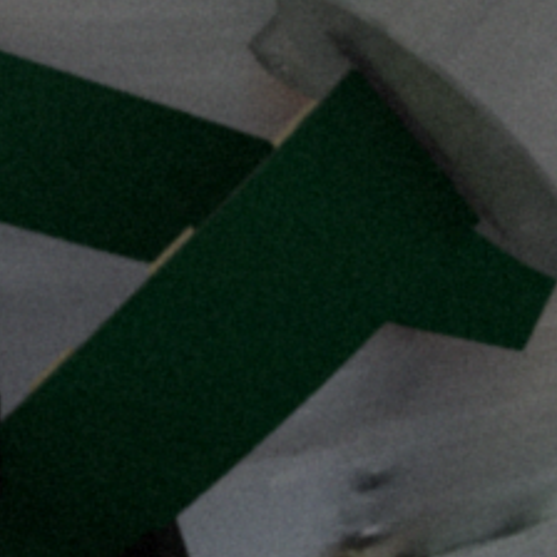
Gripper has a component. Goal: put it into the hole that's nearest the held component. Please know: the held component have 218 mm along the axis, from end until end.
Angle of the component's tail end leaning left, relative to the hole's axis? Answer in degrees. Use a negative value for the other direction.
1

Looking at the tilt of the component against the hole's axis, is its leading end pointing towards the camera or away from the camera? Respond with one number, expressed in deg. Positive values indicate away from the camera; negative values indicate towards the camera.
-1

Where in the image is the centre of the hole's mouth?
(425, 141)

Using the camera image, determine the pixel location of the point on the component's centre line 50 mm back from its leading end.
(151, 415)

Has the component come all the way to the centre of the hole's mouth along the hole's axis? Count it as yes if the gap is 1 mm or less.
yes

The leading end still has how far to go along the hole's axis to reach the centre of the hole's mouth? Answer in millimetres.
0.4 mm

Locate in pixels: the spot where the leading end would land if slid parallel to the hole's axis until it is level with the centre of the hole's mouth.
(421, 143)
